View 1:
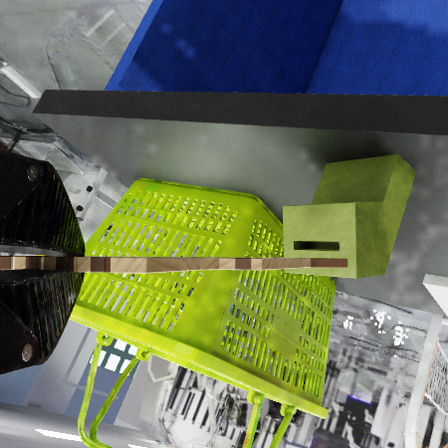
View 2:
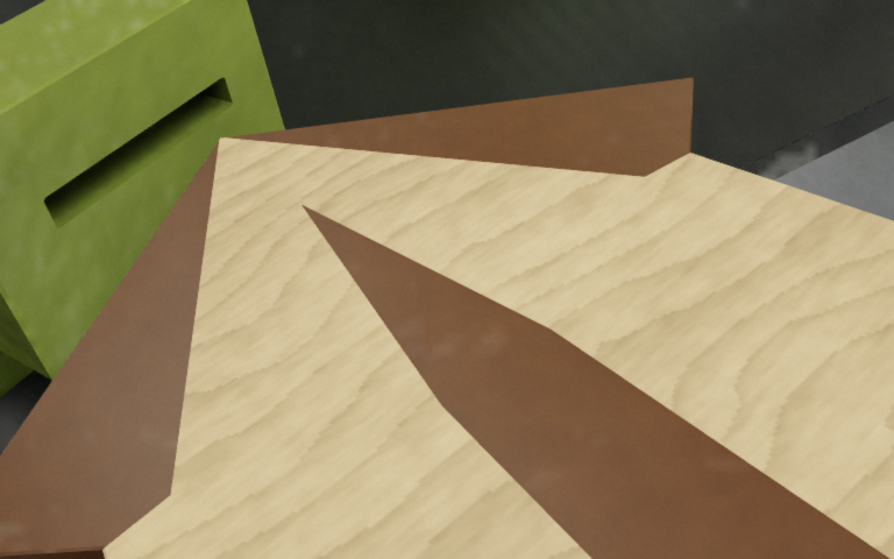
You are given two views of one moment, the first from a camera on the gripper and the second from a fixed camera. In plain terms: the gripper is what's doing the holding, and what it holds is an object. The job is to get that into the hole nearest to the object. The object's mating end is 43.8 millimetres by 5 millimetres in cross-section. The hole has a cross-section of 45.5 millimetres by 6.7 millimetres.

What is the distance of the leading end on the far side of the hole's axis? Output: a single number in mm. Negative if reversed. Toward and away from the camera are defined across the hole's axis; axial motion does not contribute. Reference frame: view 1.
-2.0

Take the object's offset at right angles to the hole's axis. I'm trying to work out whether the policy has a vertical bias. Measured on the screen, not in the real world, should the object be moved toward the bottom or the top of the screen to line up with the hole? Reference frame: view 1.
Top

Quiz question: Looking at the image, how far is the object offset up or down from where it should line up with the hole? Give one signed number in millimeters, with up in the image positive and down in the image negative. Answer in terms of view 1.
-9.2 mm

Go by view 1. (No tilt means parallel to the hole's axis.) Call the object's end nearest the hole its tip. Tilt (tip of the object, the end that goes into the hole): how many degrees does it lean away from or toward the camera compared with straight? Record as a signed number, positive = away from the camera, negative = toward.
16°

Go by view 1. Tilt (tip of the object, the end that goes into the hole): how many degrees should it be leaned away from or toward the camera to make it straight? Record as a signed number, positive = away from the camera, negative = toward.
-16°

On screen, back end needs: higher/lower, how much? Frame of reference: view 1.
Lower, 3°

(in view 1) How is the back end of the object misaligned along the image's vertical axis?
Tilted up

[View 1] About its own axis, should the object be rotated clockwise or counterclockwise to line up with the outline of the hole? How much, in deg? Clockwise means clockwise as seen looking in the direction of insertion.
1 degree clockwise

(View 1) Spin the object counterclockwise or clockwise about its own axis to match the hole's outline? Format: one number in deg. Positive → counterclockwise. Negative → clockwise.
-1
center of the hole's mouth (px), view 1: [315, 245]
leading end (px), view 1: [289, 261]
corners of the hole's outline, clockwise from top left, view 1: [293, 240], [339, 241], [339, 251], [293, 249]
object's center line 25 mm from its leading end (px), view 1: [269, 261]
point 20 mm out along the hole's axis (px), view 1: [295, 247]
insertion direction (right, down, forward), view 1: [0.75, -0.04, 0.66]
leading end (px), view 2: [224, 149]
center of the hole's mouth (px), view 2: [145, 148]
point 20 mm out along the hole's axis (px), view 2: [217, 172]
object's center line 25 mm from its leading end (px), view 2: [304, 217]
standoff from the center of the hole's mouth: 28.5 mm
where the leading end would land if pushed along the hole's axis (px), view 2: [117, 115]
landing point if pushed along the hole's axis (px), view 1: [318, 258]

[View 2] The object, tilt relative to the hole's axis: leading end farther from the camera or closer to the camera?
farther

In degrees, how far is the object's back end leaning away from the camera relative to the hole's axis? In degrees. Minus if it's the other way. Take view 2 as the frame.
-8
